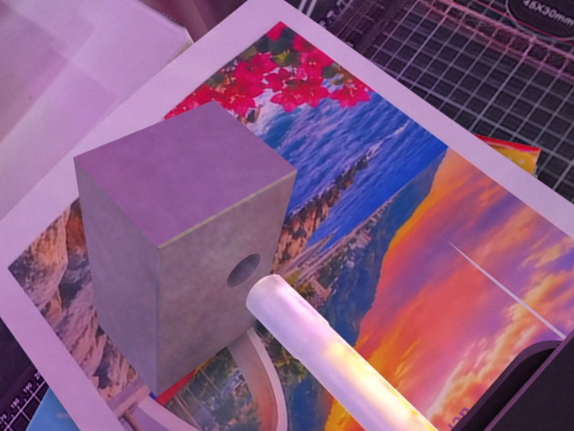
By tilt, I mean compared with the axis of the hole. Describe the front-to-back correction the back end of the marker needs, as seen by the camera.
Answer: Leaning away from the camera
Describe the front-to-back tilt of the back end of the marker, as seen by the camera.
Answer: Leaning toward the camera
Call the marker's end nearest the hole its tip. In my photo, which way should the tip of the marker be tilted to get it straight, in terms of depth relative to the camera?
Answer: Toward the camera
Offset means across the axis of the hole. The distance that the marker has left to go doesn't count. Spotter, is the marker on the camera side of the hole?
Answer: Yes
